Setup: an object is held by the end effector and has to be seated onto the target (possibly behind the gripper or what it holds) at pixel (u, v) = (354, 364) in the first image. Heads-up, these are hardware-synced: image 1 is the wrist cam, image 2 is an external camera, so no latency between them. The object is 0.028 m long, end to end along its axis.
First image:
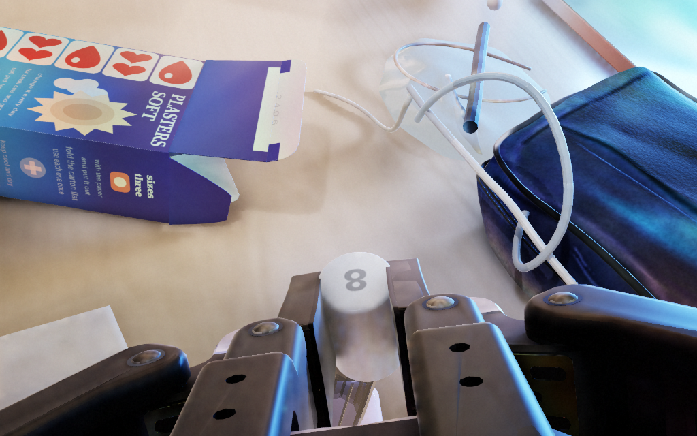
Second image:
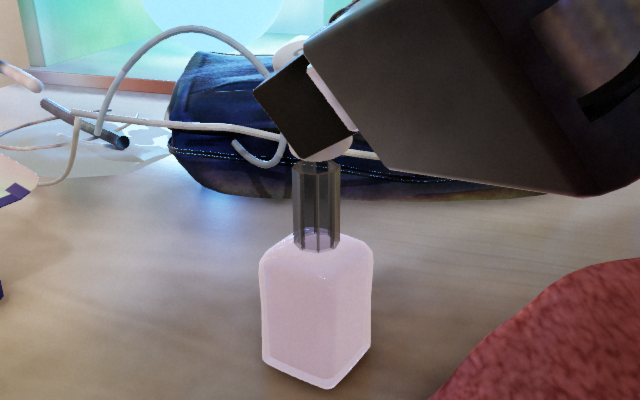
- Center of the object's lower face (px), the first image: (368, 350)
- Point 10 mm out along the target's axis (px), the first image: (361, 340)
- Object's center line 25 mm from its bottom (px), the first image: (356, 287)
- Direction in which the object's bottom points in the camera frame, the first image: [0.13, 0.70, 0.71]
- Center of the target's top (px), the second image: (316, 166)
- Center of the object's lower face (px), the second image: (320, 143)
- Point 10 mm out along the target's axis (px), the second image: (316, 132)
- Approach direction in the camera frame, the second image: [0.00, 0.91, 0.41]
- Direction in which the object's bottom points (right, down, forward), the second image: [0.14, 0.77, 0.63]
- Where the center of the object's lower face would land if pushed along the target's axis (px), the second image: (320, 163)
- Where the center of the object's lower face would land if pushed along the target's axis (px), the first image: (364, 364)

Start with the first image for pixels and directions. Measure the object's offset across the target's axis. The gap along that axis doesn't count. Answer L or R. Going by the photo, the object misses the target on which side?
R

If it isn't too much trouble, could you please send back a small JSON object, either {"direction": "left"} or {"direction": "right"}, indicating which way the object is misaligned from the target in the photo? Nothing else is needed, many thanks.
{"direction": "right"}

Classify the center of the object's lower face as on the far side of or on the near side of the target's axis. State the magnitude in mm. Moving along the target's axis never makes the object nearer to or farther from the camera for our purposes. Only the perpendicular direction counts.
Far side, 1 mm

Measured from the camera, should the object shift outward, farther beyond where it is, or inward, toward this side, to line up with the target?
Inward

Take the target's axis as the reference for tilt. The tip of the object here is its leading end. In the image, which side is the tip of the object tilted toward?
Right

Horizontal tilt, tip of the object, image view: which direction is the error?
Right

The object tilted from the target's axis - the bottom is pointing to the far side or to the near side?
Far side

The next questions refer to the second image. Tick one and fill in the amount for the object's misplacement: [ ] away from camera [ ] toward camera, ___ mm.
Away from camera, 2 mm

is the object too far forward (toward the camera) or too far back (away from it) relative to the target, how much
too far back, 2 mm
